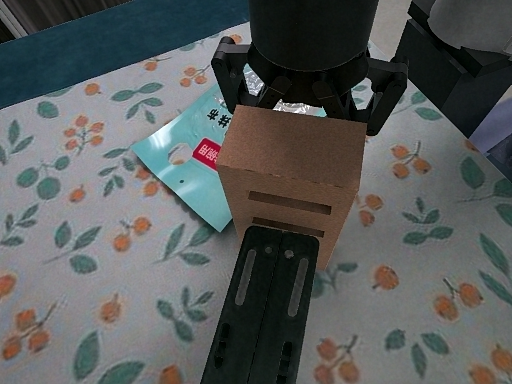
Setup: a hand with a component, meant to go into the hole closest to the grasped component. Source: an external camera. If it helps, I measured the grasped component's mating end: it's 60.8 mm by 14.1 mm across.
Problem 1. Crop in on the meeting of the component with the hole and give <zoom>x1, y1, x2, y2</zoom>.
<zoom>130, 114, 400, 384</zoom>
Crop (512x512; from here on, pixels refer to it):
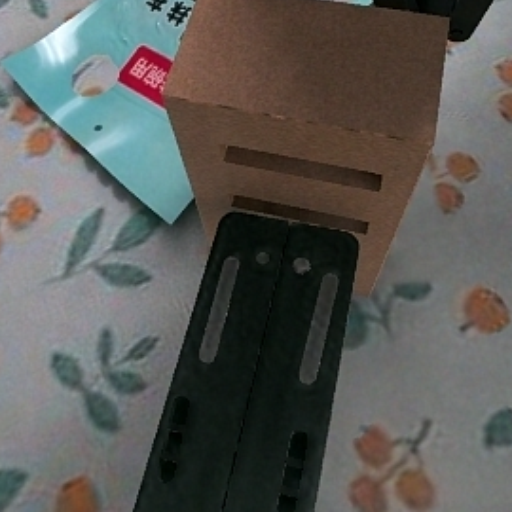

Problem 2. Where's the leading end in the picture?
[291, 227]

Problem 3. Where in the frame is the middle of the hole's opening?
[297, 214]

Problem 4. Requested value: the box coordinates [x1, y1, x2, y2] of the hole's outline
[228, 193, 370, 234]

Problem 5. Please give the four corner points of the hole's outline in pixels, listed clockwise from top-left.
[228, 193], [370, 222], [366, 234], [231, 206]

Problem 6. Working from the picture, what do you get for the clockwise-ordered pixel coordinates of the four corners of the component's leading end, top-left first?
[228, 209], [355, 232], [354, 245], [233, 223]

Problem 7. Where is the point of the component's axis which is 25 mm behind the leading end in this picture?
[278, 281]

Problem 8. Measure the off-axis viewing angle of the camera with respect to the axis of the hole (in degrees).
68

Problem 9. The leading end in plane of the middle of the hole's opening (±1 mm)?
no

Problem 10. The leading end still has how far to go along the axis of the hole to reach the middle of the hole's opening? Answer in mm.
6.0 mm

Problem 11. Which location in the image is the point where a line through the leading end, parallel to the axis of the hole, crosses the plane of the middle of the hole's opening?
[294, 215]

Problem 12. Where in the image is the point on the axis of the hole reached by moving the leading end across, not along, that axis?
[294, 226]

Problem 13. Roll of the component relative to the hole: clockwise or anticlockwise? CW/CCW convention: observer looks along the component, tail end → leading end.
anticlockwise

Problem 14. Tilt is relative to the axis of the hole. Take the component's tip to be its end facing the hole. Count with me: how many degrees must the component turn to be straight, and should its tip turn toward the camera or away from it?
2 degrees, toward the camera.

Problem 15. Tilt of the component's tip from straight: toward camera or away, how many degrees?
Away, 2°
